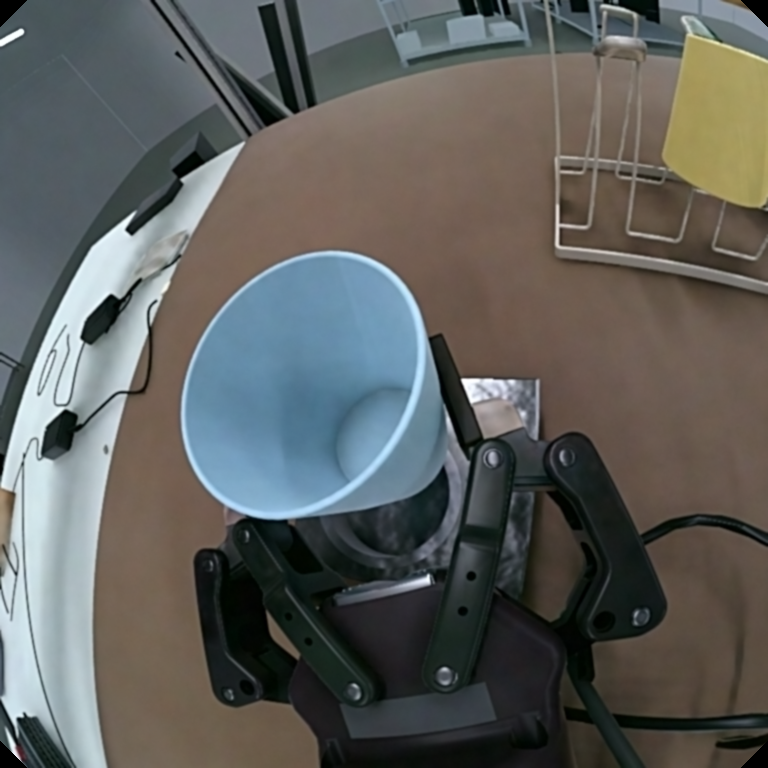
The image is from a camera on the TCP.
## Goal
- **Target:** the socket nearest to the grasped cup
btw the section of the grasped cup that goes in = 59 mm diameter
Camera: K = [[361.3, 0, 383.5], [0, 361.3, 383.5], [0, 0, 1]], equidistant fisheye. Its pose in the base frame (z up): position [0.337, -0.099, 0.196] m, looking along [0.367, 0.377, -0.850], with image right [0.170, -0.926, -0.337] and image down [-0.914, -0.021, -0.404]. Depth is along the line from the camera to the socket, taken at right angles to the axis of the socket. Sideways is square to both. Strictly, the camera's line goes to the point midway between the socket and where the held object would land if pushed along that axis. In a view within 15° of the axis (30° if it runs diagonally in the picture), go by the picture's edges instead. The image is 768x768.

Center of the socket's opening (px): (384, 493)
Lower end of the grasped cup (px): (389, 442)
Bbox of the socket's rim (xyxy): [326, 431, 449, 556]
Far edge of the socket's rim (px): (336, 462)
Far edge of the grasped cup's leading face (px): (344, 417)
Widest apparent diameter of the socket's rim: 127 px
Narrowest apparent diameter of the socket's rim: 121 px
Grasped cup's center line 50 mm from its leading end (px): (340, 410)
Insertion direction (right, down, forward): [0.34, 0.40, 0.85]
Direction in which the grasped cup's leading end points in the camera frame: [0.34, 0.35, 0.87]
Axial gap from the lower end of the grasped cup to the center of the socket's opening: 11 mm
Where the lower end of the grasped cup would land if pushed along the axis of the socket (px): (397, 448)
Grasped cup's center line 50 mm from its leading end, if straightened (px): (340, 402)
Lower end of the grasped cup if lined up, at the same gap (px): (375, 489)
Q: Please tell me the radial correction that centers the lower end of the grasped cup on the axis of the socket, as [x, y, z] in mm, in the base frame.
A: [-22.1, 2.5, 0.0]
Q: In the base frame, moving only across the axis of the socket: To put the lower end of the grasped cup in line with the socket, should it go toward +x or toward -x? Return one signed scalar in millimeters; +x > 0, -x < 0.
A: -22
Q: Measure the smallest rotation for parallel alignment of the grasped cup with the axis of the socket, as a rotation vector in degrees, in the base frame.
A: [-1, 3, 0]
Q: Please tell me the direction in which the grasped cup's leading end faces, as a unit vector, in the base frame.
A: [0.06, 0.01, -1.00]
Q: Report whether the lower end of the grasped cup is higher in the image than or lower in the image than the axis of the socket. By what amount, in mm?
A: Higher, 21 mm
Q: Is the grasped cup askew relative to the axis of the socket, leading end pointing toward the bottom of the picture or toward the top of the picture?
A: Up
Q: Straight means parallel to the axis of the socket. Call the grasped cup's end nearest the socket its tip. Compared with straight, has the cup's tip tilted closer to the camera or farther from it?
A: Farther from the camera.
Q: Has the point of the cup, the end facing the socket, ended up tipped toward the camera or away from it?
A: Away from it
